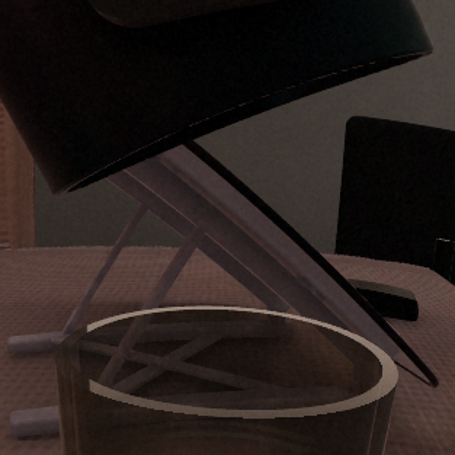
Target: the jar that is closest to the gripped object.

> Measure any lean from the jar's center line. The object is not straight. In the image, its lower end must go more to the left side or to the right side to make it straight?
left
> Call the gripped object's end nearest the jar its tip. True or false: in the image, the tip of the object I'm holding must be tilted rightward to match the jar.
False
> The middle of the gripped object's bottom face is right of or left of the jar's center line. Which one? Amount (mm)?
0 mm
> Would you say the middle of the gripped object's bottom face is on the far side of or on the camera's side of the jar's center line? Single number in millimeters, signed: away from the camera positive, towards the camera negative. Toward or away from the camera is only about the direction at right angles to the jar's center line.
+1
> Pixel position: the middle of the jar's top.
x=227, y=348
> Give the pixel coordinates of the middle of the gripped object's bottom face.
x=241, y=115
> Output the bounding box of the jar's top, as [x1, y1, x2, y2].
[55, 306, 399, 418]
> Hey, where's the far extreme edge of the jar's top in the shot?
x=229, y=306
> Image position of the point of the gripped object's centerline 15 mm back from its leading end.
x=198, y=29
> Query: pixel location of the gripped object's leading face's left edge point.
x=62, y=196
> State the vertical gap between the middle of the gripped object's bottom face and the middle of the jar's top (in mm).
38 mm
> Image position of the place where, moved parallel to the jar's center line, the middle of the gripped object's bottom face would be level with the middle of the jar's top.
x=229, y=346
